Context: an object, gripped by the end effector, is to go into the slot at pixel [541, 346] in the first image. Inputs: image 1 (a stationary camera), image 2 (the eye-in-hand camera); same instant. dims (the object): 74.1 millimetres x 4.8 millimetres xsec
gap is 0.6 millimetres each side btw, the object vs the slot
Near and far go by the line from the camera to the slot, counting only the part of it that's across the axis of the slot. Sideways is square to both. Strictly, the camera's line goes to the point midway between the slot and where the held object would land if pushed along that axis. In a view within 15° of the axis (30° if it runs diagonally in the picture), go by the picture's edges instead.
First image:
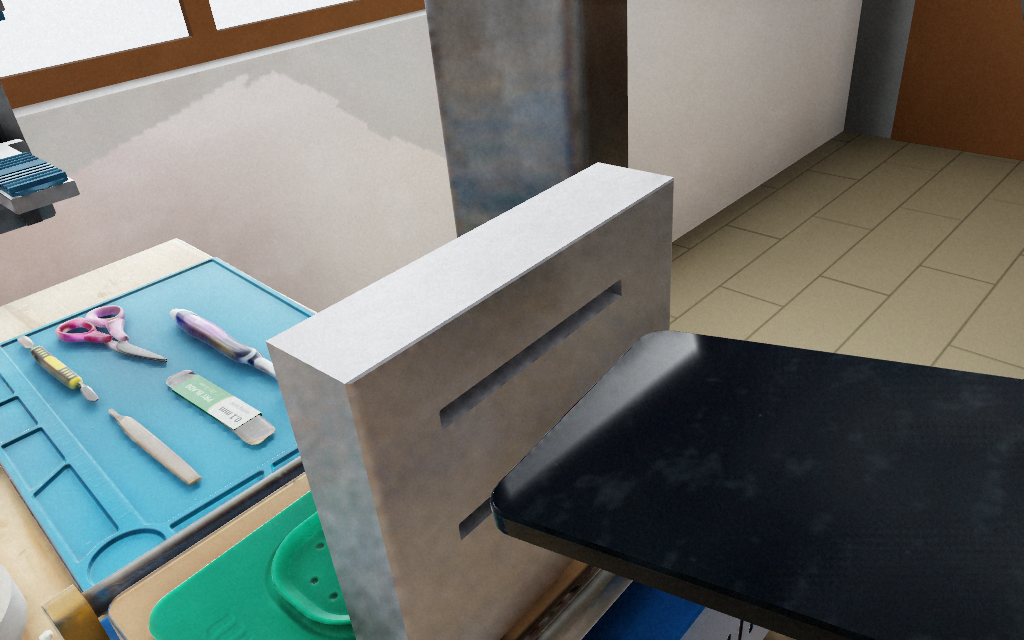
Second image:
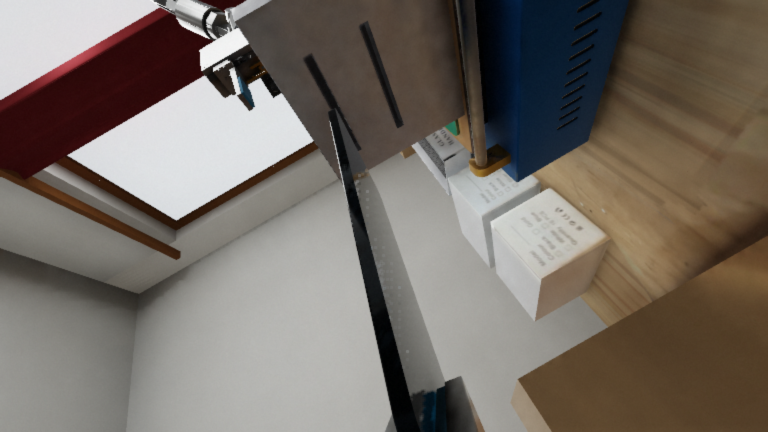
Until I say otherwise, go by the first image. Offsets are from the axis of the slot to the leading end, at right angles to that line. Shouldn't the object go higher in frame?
Yes
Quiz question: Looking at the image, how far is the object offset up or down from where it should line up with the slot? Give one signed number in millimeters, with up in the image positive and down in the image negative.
-11.2 mm
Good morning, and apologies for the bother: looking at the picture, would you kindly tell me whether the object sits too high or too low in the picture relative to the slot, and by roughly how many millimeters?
Too low, by 11.2 mm
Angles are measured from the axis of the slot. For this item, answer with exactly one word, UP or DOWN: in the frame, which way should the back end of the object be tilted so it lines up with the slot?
DOWN
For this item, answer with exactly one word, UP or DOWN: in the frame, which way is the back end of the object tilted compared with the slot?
UP
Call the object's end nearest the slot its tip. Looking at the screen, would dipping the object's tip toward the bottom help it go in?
No
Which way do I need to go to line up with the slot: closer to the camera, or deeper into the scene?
Deeper into the scene.
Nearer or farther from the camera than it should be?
nearer
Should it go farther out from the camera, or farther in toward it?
Farther out from the camera, 17.2 mm.
